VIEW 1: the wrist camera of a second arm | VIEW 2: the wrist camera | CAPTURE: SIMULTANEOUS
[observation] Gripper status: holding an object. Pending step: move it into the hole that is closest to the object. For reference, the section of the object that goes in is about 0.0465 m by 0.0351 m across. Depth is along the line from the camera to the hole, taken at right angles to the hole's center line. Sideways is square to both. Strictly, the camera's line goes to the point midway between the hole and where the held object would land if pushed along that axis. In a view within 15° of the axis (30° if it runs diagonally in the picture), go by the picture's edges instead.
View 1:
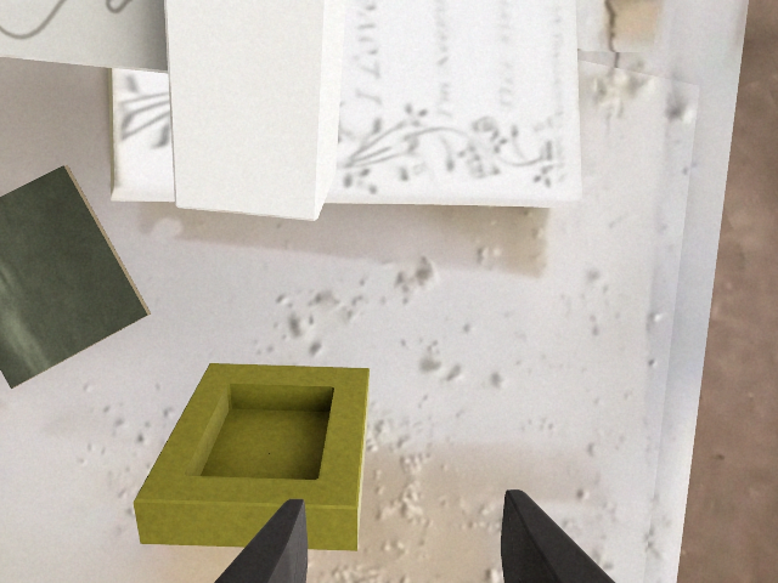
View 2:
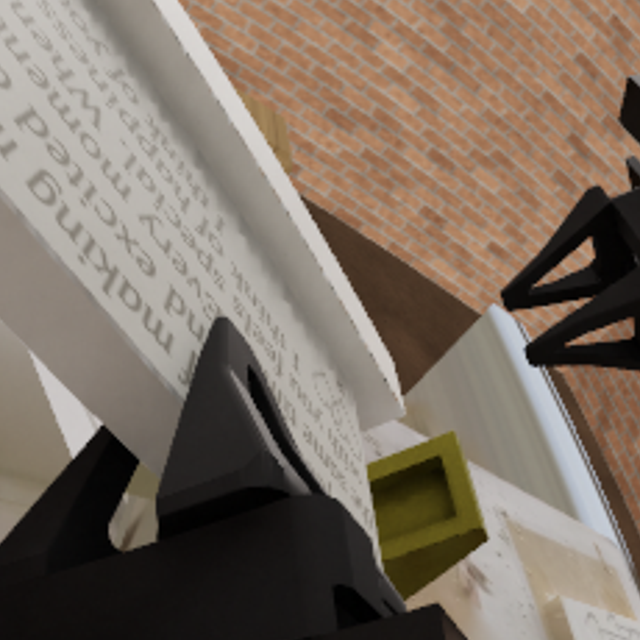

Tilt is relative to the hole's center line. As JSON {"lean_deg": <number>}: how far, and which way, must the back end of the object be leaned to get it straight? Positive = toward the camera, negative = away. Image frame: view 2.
{"lean_deg": 3}

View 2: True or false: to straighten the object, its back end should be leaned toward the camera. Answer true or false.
true

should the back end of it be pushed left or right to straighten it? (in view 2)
left

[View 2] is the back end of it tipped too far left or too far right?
right

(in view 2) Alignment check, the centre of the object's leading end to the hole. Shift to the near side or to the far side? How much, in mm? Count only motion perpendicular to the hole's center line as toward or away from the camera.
2.3 mm to the near side

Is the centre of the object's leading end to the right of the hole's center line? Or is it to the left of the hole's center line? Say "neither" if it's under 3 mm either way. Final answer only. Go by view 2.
right

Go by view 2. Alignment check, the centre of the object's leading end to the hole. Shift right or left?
left
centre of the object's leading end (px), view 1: (264, 189)
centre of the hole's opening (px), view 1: (267, 426)
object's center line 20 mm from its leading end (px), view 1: (265, 116)
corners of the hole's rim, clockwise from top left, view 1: (227, 383), (334, 386), (318, 480), (183, 475)
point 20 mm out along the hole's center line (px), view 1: (264, 375)
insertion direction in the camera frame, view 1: [-0.03, 0.92, 0.40]
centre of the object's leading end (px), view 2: (353, 406)
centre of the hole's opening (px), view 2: (404, 501)
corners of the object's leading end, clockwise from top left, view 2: (305, 397), (393, 362), (407, 416), (311, 452)
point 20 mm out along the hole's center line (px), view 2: (391, 484)
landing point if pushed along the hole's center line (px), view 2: (413, 490)
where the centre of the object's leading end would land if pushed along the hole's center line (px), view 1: (277, 437)

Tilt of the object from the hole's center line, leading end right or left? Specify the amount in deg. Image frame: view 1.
4 degrees left

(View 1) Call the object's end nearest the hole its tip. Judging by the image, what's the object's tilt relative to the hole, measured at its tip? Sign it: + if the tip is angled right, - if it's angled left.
-4°

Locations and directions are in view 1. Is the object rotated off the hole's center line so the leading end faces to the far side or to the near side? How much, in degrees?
2 degrees to the far side

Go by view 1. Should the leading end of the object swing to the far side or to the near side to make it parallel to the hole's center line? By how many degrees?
2 degrees to the near side
